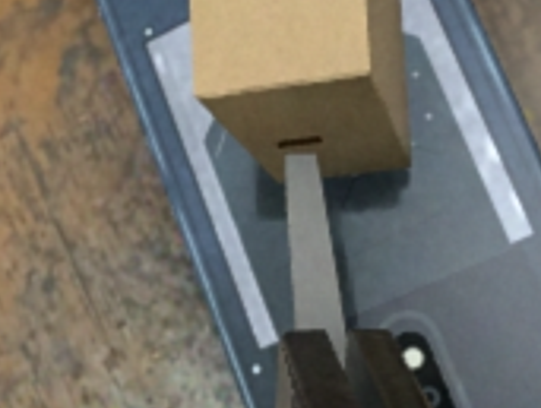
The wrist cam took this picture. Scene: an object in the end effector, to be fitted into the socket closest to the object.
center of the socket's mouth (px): (298, 142)
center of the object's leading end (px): (300, 157)
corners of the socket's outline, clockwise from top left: (271, 142), (319, 135), (324, 142), (277, 148)
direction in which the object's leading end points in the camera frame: [-0.05, -0.86, 0.50]
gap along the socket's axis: 4.9 mm
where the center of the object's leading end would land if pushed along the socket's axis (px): (298, 132)
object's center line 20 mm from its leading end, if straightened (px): (305, 260)

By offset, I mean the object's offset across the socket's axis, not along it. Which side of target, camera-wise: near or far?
Near.

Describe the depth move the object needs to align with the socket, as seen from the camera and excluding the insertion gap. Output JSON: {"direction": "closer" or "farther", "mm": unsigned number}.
{"direction": "farther", "mm": 6.4}

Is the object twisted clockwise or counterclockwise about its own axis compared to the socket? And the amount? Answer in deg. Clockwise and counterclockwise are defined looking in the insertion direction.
Can't tell exactly from this view: probably between 42° clockwise and 3° clockwise. I'd look again from closer, or from another side.

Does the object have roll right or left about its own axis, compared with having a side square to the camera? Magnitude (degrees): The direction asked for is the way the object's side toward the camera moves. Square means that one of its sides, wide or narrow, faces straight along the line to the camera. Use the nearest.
Hard to tell from this view: probably between 3° right and 41° right. I'd look again from closer, or from another side.

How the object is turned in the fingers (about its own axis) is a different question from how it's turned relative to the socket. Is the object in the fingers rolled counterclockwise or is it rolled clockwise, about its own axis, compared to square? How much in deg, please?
Unclear from this view: probably between 35° clockwise and 3° counterclockwise. I'd look again from closer, or from another side.

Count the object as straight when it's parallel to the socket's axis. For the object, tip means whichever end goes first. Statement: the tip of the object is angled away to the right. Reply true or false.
false

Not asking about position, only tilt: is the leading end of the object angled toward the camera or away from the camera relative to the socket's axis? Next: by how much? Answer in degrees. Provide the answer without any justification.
away, 23°

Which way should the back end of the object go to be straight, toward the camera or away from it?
Away from the camera, by 23°.
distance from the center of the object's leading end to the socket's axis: 6.4 mm
